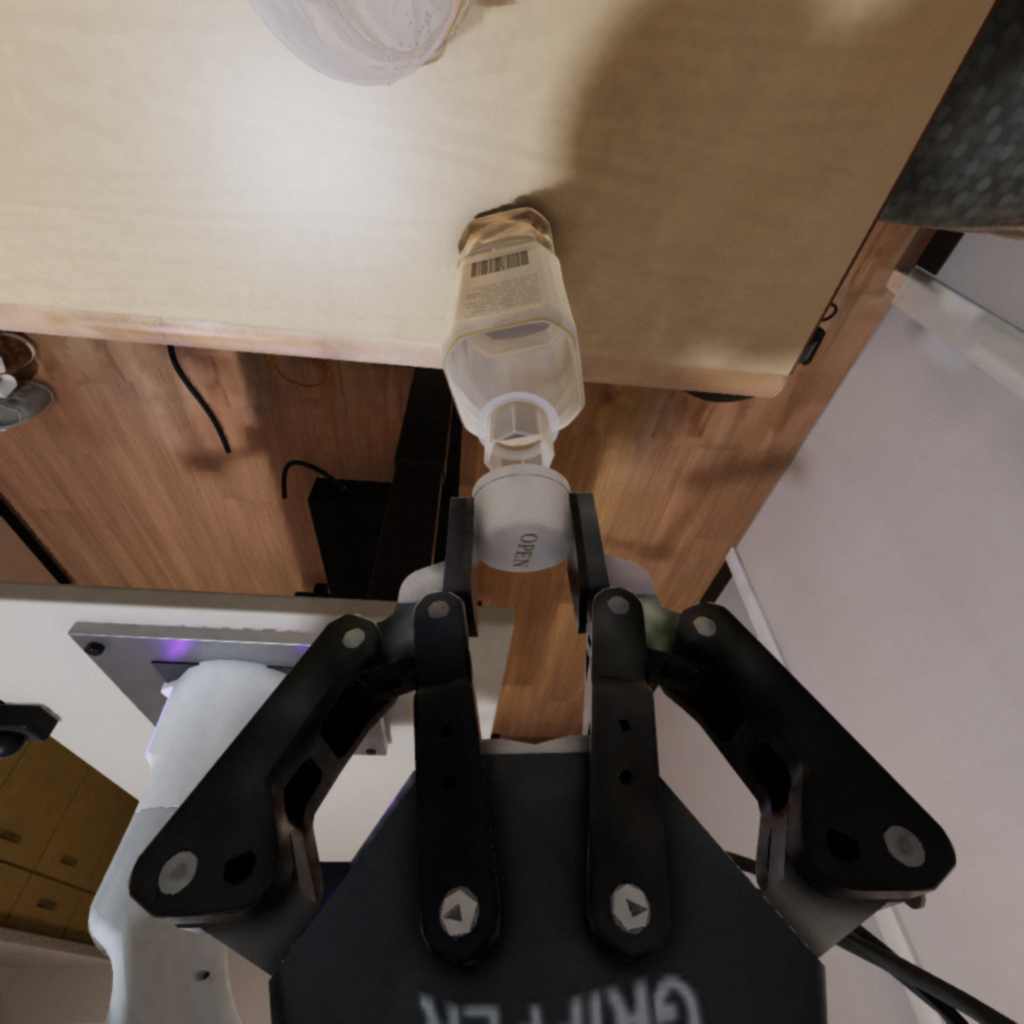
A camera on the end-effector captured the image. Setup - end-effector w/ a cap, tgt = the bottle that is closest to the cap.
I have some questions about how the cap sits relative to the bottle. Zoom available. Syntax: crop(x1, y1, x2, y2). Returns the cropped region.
crop(370, 330, 650, 610)
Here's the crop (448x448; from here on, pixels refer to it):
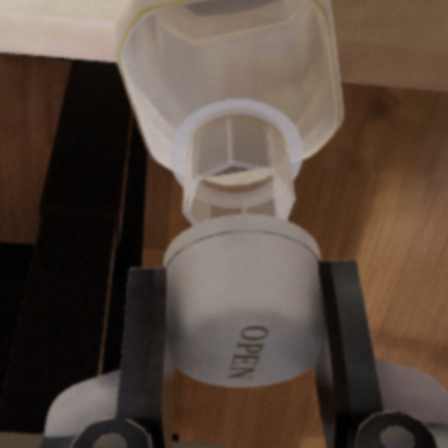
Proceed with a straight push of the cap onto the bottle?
Not yet. Tilt the cap's rear end 11 degrees to the near side, pivoting on its leading end. Move the cap 7.0 mm to the far side. Then slide it straight on.
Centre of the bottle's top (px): [238, 206]
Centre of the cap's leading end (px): [241, 262]
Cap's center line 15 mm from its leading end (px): [245, 326]
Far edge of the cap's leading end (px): [243, 304]
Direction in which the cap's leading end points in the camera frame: [-0.03, -0.83, 0.56]
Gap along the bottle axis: 26.4 mm
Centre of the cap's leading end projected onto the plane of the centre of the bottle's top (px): [238, 181]
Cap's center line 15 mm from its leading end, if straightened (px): [244, 316]
